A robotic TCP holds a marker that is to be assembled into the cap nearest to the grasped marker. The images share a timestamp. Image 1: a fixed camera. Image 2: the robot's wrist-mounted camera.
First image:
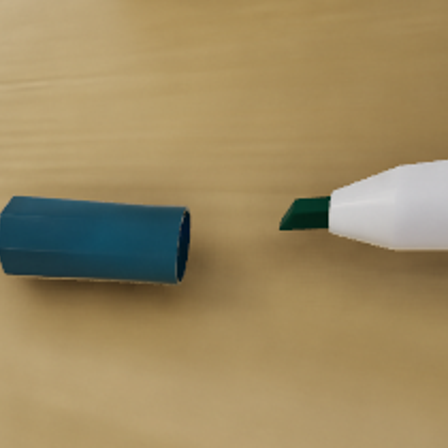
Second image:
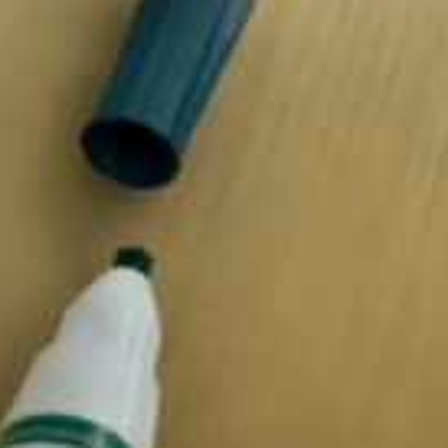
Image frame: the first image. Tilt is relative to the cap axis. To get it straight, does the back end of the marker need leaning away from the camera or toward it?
Away from the camera

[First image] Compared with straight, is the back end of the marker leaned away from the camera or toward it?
Toward the camera
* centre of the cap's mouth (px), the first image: (183, 246)
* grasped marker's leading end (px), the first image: (278, 219)
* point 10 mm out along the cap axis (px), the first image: (243, 249)
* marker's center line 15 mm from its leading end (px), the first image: (391, 213)
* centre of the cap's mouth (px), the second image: (129, 153)
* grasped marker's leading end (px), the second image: (132, 250)
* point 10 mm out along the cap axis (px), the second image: (106, 207)
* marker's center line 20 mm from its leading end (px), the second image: (98, 358)
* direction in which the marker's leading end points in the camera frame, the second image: [0.17, -0.60, 0.78]
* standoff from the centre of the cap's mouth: 14.7 mm
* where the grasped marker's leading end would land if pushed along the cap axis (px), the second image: (166, 169)
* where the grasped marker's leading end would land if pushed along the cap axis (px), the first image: (187, 216)

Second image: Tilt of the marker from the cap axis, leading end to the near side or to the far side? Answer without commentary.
far side

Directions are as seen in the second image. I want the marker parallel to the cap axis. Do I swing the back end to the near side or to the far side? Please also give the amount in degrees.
11.8° to the far side

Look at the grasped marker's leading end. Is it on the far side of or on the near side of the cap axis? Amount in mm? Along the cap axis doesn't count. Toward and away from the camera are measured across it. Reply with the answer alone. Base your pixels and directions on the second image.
0.0 mm
